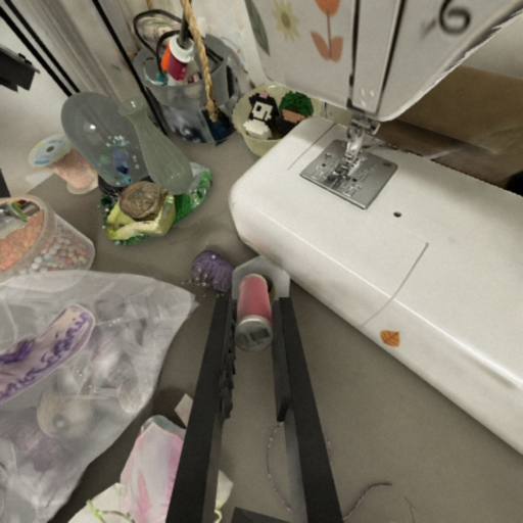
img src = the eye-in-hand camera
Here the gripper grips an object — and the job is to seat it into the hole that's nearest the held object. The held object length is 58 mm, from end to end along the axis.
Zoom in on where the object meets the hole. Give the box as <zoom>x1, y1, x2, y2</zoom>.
<zoom>180, 230, 310, 360</zoom>
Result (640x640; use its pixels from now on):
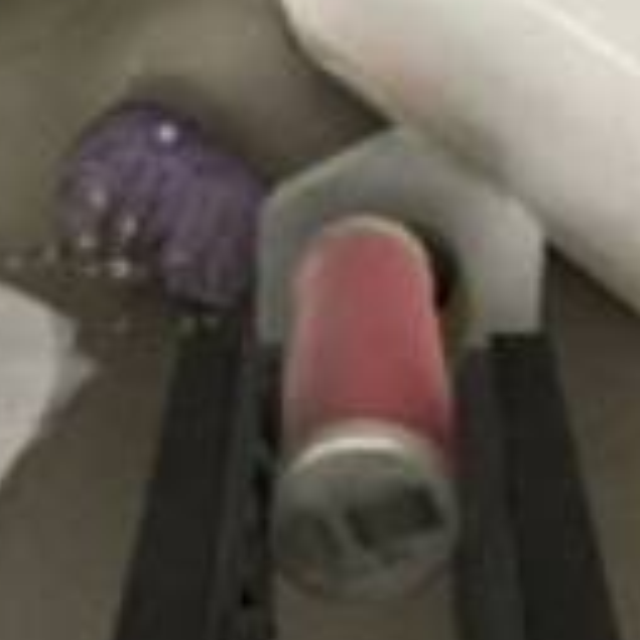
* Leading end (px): (362, 279)
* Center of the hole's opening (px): (398, 299)
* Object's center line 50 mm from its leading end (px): (363, 483)
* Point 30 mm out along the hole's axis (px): (404, 347)
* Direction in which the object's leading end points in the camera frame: [-0.04, -0.33, 0.94]
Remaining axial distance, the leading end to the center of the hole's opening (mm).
Can't tell exactly when looking along the axis: probably 0 to 17 mm. A side view would settle it.
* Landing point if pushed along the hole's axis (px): (362, 266)
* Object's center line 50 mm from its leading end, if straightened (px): (358, 372)
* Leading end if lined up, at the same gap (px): (400, 314)
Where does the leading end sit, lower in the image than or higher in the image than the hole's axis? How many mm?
Higher, 5 mm
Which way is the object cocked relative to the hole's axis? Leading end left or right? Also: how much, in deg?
Left, 0.6°
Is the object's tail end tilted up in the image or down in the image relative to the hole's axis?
Down
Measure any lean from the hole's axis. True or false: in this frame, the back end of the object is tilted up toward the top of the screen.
False
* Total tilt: 14.6°
